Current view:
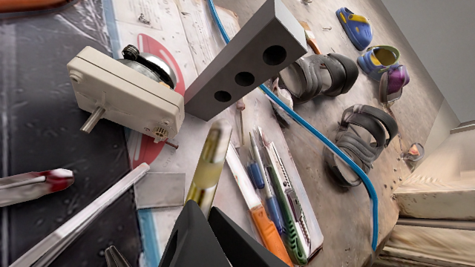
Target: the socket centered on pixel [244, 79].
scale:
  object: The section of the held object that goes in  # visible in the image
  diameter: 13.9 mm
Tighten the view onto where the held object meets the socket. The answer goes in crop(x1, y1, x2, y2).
crop(150, 10, 360, 220)
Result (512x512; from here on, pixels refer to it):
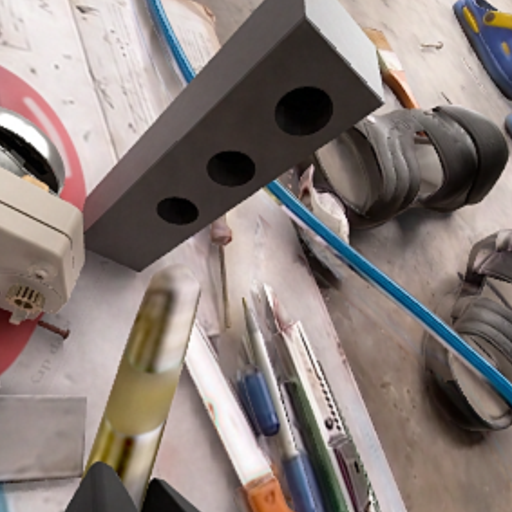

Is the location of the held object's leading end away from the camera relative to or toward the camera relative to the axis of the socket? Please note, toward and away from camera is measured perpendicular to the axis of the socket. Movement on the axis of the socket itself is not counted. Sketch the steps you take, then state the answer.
Leading end at (181, 268), socket at (231, 169)
Gap along the axis ≈ 43.9 mm
Pushed straight in, it lands at (195, 151)
Its miss has a component of 14.9 px toward the camera
Scale that way ≈ 2.33 px/mm
Offset = 14.9 / 2.33 = 6.4 mm
So: Toward

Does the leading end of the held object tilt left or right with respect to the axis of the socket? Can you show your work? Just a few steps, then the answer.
Leading end at (181, 268)
30 mm back along its center line: (148, 374)
If it were straight, that would be at (167, 376)
The difference has a component of 19.6 px left
At about 4.26 px/mm, that's 19.6 / 4.26 = 4.6 mm
Its back end leans asin(4.6 / 30) = 9° that way, so its leading end points right
So: Right

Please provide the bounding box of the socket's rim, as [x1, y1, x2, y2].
[206, 150, 255, 186]

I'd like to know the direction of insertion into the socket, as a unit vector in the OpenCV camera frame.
[0.07, -0.89, 0.46]

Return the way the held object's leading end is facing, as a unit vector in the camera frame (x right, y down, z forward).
[0.22, -0.87, 0.44]
